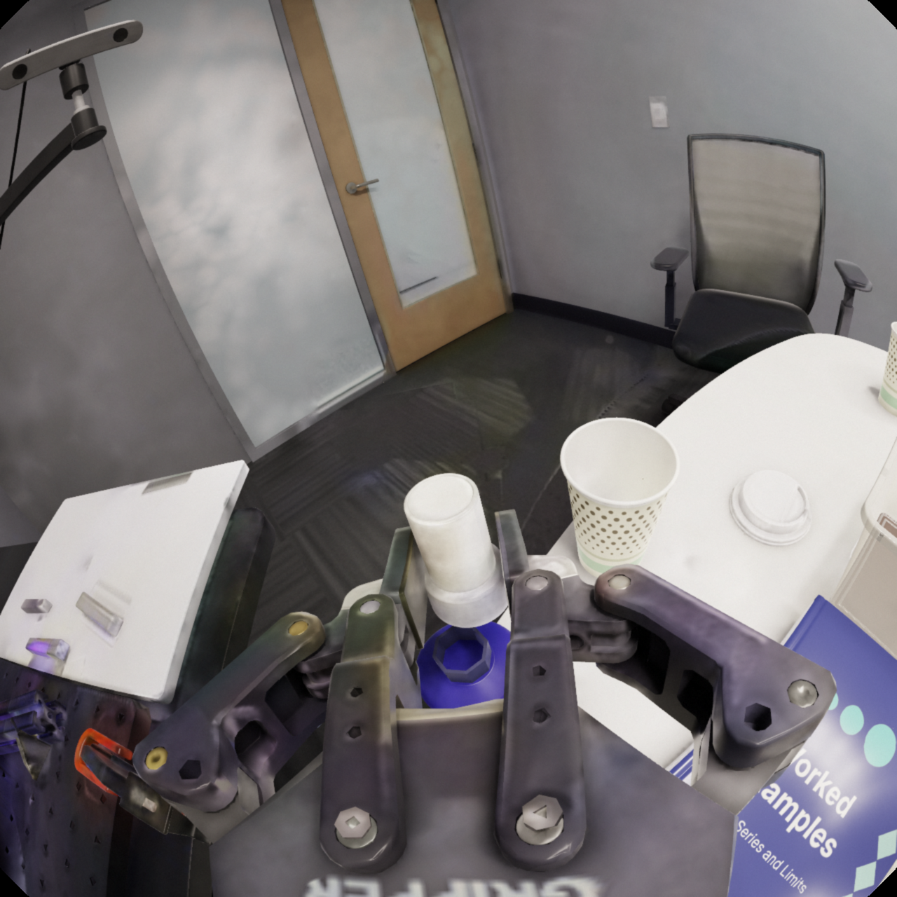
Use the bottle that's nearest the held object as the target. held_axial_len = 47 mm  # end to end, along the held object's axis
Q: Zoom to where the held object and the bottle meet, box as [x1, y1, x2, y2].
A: [370, 480, 630, 740]
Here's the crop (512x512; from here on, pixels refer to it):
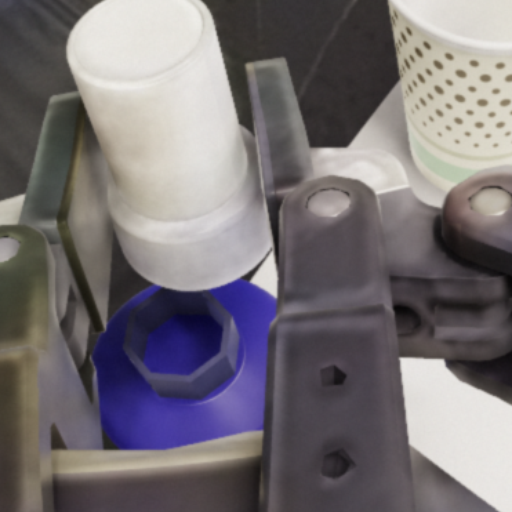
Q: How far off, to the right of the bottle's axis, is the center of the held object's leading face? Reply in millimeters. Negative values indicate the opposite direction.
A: 12.1
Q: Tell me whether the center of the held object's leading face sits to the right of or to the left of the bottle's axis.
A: Right
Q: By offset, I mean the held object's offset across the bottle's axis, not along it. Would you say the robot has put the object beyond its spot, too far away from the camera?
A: Yes
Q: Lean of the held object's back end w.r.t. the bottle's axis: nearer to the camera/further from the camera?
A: Further
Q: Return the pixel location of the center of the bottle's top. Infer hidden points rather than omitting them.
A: (177, 332)
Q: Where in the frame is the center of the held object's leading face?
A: (199, 224)
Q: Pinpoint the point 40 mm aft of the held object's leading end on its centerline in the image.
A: (149, 66)
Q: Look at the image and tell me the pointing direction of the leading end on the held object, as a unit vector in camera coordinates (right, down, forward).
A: [0.22, 0.81, 0.55]
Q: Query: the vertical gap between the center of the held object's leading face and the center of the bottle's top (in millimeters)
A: 30.8 mm
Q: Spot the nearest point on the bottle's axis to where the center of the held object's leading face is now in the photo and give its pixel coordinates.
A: (142, 265)
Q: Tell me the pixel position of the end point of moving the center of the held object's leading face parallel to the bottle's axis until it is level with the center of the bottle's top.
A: (225, 296)
